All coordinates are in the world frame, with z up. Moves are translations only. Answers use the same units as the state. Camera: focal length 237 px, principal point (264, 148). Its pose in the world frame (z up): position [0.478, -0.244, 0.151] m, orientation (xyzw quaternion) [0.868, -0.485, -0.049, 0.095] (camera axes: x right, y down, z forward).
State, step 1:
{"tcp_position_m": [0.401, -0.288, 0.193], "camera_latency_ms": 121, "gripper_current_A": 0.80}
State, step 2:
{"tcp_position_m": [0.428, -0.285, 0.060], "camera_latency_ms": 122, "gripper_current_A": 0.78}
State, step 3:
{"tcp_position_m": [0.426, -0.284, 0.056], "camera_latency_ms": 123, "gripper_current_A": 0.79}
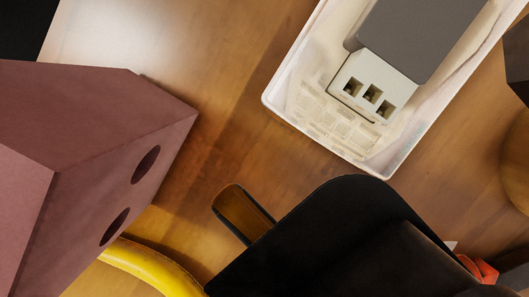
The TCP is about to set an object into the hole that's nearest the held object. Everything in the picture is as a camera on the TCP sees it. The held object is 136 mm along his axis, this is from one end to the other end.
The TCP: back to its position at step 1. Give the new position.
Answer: [0.401, -0.288, 0.193]
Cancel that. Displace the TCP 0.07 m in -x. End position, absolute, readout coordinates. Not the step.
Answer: [0.356, -0.284, 0.056]
